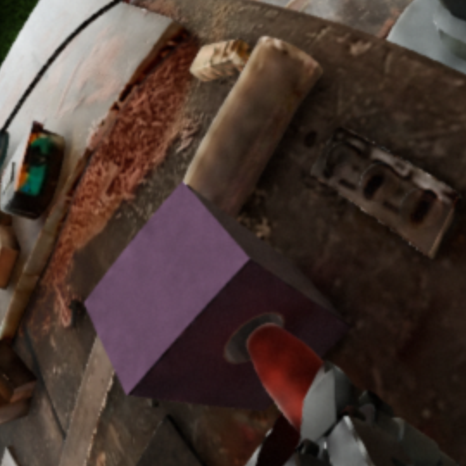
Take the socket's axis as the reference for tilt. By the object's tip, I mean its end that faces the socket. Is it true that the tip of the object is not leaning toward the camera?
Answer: Yes
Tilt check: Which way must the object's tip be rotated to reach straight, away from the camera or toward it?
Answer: The tip must be rotated 3° toward the camera.
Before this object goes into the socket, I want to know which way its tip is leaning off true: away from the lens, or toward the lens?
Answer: Away from the lens
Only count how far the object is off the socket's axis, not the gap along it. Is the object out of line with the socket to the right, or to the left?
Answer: right
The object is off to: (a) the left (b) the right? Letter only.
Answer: b
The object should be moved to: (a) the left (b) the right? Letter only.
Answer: a
